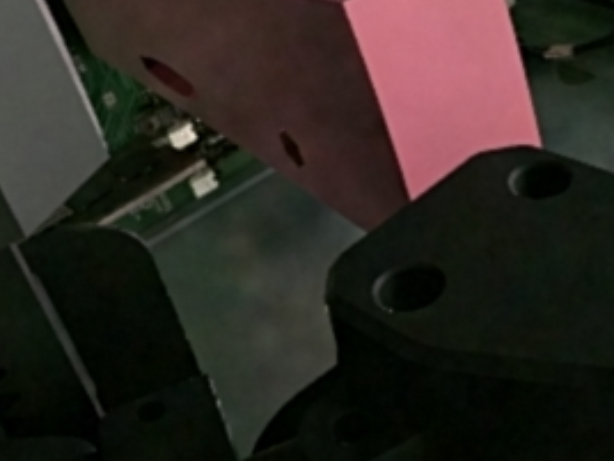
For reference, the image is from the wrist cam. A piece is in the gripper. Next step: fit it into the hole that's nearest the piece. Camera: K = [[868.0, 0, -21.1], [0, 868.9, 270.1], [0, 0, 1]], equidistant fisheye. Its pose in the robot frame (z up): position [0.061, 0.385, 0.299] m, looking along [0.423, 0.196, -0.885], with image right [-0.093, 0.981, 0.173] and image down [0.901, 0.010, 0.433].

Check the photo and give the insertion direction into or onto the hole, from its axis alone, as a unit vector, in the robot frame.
[-0.57, 0.82, 0.00]

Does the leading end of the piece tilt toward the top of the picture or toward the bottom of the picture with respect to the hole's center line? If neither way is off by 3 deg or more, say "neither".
neither

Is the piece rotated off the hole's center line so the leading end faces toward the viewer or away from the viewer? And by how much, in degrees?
8 deg away

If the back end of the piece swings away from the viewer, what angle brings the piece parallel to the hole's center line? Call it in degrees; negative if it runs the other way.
8

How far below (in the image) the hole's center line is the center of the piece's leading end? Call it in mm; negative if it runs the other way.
15.4

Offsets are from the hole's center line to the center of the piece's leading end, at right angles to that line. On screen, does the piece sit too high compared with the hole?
No

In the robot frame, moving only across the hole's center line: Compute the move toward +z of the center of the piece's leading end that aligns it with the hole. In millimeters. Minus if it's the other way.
-4.0

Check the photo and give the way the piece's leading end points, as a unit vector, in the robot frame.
[-0.52, 0.85, -0.12]

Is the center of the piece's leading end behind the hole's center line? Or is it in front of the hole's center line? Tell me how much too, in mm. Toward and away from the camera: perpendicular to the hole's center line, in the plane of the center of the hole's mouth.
Unclear from this view: somewhere between 1.0 mm behind and 12.0 mm behind. A closer look or another angle would help.
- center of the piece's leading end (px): (173, 147)
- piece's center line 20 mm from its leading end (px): (105, 188)
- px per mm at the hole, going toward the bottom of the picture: 4.2
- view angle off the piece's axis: 72 deg
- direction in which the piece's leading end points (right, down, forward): [0.86, -0.51, 0.06]
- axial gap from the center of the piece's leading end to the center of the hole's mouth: 7.3 mm
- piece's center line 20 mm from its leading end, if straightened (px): (103, 189)
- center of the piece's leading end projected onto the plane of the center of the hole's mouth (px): (198, 132)
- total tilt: 8 deg
